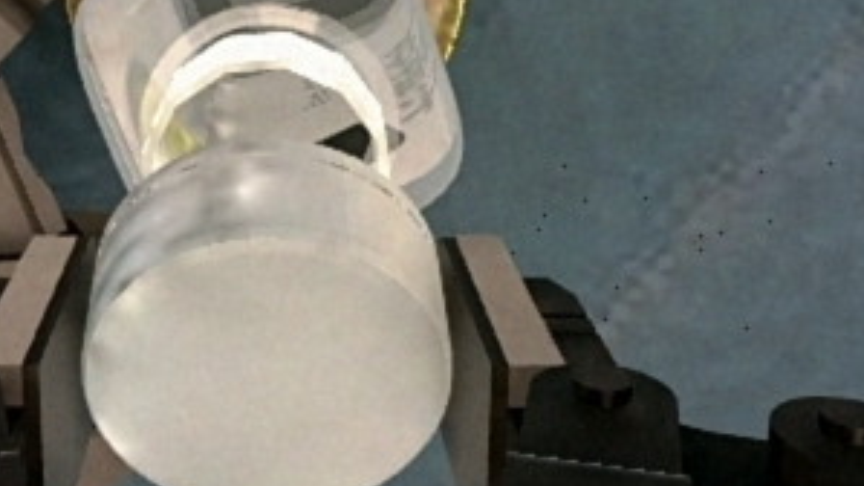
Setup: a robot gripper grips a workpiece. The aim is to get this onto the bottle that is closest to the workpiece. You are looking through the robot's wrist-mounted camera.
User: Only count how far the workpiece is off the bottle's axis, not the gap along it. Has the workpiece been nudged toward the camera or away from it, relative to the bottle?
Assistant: Away from it
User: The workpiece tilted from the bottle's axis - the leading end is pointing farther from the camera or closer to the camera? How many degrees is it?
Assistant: 13.7° closer
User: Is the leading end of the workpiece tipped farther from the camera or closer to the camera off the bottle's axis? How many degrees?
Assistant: 13.7° closer
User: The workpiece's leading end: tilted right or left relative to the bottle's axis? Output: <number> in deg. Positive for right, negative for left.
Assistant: -0.4
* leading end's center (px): [267, 280]
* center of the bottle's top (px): [265, 178]
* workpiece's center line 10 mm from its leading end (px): [266, 337]
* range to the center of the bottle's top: 18.6 cm
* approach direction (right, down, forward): [0.03, -0.26, 0.96]
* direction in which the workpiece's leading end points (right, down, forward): [0.02, -0.48, 0.87]
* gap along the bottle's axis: 27.4 mm
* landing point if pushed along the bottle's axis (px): [268, 197]
